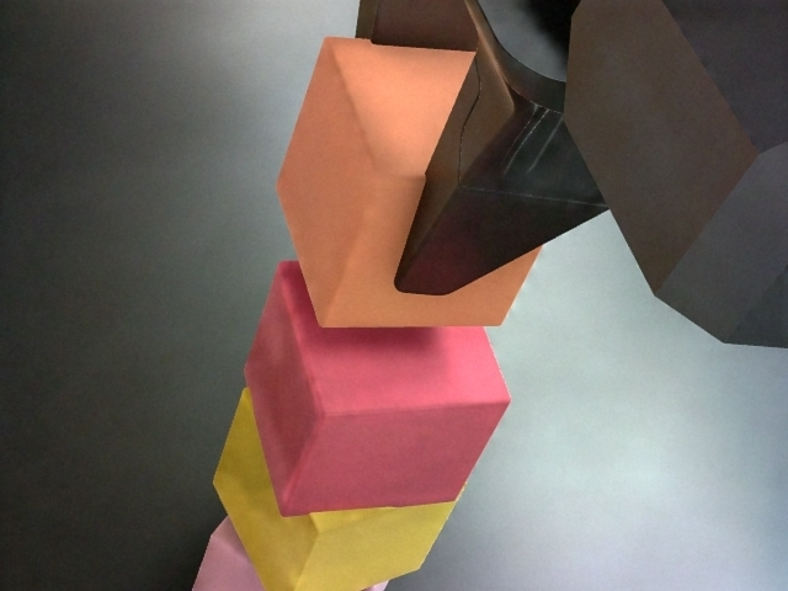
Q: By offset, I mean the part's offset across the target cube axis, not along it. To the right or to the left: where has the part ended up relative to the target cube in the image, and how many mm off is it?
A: To the left, 6 mm

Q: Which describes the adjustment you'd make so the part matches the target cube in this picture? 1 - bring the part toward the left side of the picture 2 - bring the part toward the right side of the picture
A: 2

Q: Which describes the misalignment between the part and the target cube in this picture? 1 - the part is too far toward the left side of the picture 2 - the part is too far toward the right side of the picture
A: 1

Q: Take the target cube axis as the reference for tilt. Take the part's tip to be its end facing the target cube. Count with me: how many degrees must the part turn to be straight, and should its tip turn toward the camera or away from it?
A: 4 degrees, away from the camera.

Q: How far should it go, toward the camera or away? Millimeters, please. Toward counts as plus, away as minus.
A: +7 mm
